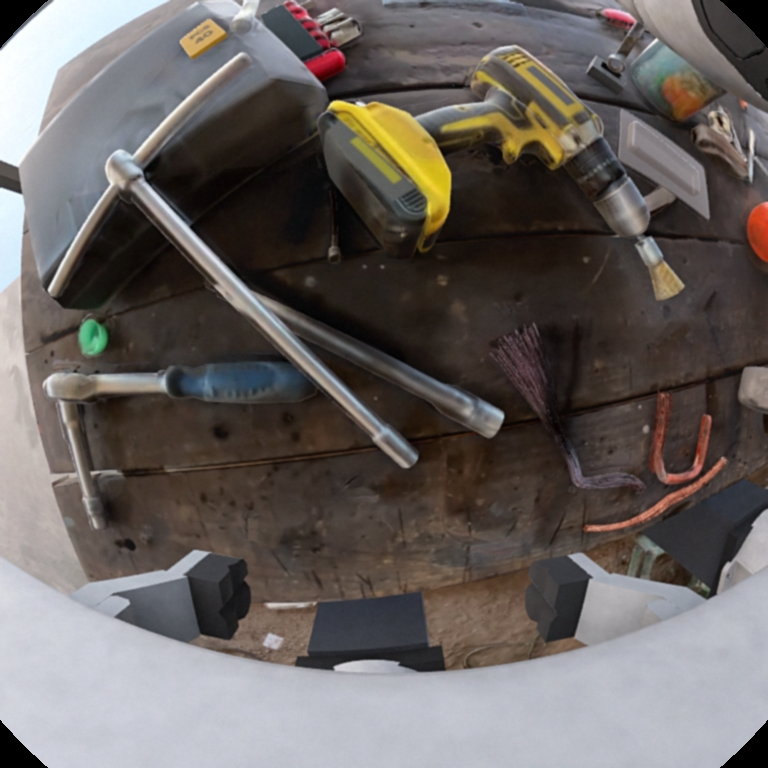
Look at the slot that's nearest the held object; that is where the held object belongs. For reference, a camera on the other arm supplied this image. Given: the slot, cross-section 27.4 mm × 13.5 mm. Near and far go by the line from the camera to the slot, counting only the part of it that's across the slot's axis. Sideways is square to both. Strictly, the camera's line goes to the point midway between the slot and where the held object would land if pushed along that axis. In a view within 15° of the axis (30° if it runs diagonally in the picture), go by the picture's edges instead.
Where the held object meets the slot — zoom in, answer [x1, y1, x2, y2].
[570, 30, 670, 130]
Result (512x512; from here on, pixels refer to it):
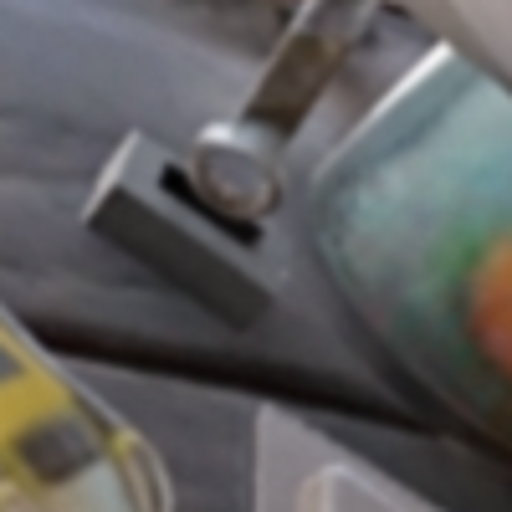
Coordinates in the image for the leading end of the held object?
(218, 202)
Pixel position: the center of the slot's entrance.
(212, 208)
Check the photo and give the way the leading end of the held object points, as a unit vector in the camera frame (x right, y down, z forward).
[0.08, -0.08, 0.99]
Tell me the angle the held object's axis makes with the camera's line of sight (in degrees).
57
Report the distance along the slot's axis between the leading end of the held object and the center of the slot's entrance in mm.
3 mm
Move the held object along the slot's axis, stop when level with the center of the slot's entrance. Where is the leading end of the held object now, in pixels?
(212, 209)
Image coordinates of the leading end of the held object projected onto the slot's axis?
(219, 201)
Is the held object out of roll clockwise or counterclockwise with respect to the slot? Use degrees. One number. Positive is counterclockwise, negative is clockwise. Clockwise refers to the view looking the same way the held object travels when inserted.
-1
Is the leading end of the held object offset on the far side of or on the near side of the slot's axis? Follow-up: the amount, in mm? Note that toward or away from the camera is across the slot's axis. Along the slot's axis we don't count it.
Unclear from this view: probably between 6 mm to the near side and 5 mm to the far side. I'd look again from closer, or from another side.
